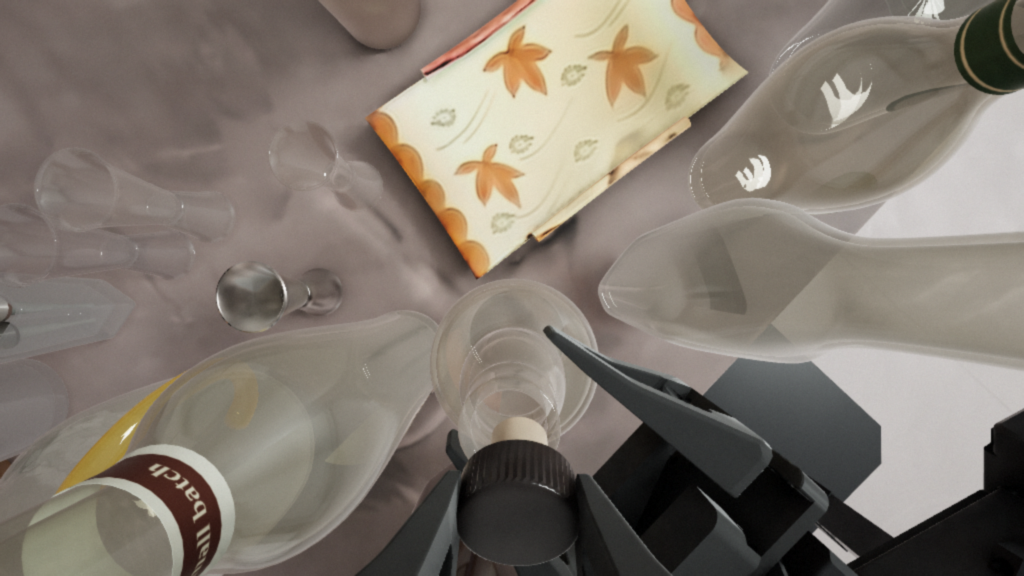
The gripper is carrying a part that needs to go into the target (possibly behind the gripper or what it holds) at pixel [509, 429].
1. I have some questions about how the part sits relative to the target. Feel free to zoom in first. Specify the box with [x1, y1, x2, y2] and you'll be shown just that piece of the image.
[390, 356, 610, 576]
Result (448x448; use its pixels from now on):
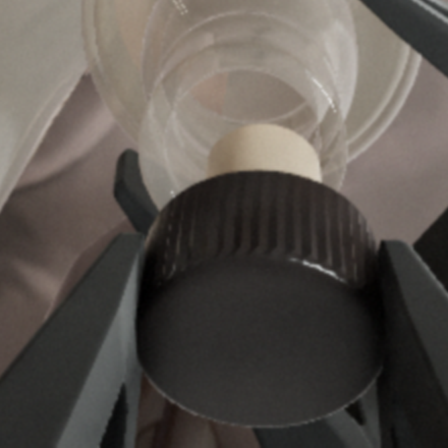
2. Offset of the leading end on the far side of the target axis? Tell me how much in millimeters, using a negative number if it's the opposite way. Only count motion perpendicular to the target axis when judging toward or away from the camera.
-0.2
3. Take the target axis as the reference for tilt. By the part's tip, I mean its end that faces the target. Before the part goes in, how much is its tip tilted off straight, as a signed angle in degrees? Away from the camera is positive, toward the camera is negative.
-24°
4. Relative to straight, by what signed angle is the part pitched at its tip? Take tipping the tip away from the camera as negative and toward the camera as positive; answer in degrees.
+24°
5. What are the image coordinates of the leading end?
[263, 163]
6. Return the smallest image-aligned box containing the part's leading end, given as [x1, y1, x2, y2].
[206, 119, 319, 204]
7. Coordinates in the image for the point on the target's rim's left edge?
[161, 146]
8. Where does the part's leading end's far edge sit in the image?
[260, 205]
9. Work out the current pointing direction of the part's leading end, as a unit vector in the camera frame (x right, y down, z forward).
[0.03, -0.42, 0.91]
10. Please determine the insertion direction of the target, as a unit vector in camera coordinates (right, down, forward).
[0.02, -0.02, 1.00]
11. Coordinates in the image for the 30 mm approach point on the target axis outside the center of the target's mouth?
[234, 248]
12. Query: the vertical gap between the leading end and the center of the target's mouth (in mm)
5.2 mm
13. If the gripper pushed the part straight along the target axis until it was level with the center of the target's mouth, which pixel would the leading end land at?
[263, 149]
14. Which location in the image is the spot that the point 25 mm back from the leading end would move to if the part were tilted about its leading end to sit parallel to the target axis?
[262, 249]
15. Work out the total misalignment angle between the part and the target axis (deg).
24 degrees
